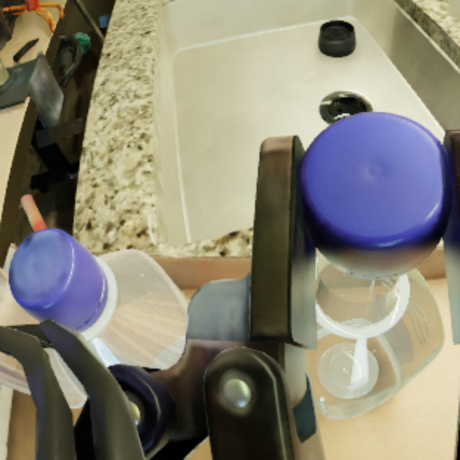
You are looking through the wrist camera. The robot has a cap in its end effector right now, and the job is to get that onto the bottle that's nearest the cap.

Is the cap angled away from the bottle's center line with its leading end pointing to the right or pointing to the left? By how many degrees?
4° right
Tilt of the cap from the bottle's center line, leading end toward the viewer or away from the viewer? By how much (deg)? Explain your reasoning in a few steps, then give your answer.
If it were straight, the cap would be seen about 33° from end-on
It's seen about 22° from end-on
Its back end leans 33 - 22 = 11° toward the viewer, so its leading end points away from the viewer
So: 11° away
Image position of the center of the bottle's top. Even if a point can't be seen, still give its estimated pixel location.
(359, 263)
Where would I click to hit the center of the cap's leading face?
(376, 217)
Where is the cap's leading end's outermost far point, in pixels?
(382, 160)
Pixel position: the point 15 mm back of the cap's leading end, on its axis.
(376, 187)
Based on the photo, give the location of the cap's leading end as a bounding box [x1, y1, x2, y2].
[310, 160, 442, 280]
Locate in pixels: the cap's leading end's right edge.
(442, 222)
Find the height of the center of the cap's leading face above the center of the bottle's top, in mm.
24.3
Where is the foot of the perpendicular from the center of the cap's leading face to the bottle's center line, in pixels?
(364, 216)
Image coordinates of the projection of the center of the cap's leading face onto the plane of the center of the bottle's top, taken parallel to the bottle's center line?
(369, 263)
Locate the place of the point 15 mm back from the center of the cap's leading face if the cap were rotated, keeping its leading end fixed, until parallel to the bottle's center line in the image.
(382, 175)
